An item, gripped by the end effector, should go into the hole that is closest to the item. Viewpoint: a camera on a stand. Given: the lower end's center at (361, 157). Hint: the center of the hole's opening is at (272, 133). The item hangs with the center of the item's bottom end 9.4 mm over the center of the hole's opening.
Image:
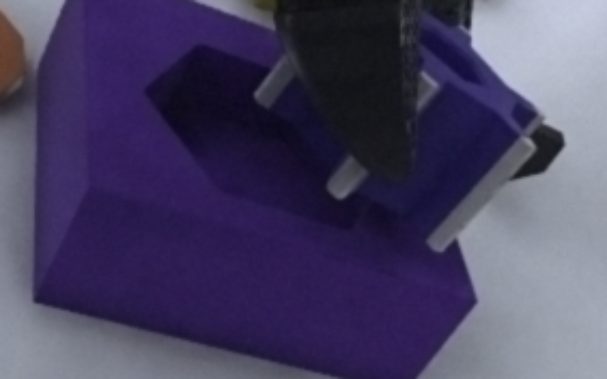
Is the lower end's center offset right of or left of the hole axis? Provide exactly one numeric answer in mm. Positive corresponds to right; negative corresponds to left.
24
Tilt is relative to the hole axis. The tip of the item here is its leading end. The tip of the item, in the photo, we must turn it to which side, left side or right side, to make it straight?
right
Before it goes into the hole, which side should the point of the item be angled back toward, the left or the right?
It should be angled back toward the right.
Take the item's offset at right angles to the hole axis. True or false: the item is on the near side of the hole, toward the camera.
True
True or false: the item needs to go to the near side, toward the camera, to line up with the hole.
False
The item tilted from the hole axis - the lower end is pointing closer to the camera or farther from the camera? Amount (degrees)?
10° closer
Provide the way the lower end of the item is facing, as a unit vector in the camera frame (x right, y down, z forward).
[-0.59, 0.67, 0.45]
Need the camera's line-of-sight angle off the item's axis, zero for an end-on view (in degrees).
71
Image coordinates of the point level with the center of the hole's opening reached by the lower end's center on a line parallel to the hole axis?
(344, 182)
